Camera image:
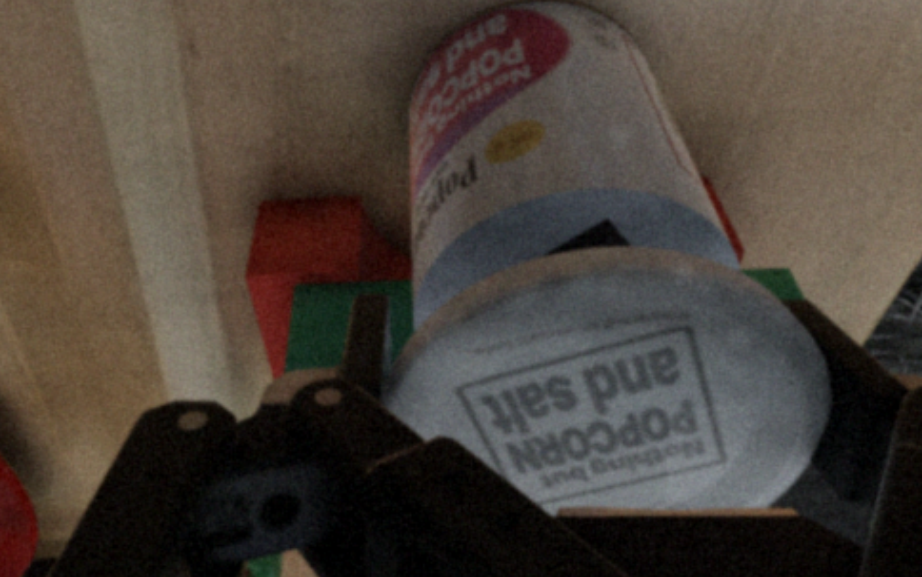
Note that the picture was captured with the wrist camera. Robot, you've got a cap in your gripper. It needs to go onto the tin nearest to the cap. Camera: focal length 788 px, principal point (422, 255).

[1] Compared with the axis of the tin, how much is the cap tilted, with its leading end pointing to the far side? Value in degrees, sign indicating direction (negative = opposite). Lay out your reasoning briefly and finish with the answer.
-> If it were straight, the cap would be seen about 55° from end-on
It's seen about 49° from end-on
Its tail end leans 55 - 49 = 6° to the near side, so its leading end points to the far side
=> 6

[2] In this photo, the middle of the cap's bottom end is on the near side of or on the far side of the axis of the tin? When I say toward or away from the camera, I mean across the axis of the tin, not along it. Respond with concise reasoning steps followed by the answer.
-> Leading end at (592, 414), tin at (575, 316)
Gap along the axis ≈ 35.8 mm
Pushed straight on, it lands at (561, 279)
Its miss has a component of 39.4 px to the near side
Scale that way ≈ 3.06 px/mm
Offset = 39.4 / 3.06 = 12.9 mm
=> near side

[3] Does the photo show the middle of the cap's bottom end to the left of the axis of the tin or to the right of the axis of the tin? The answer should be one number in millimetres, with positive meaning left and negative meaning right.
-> 1.0
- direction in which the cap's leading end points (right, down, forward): [0.00, -0.60, 0.80]
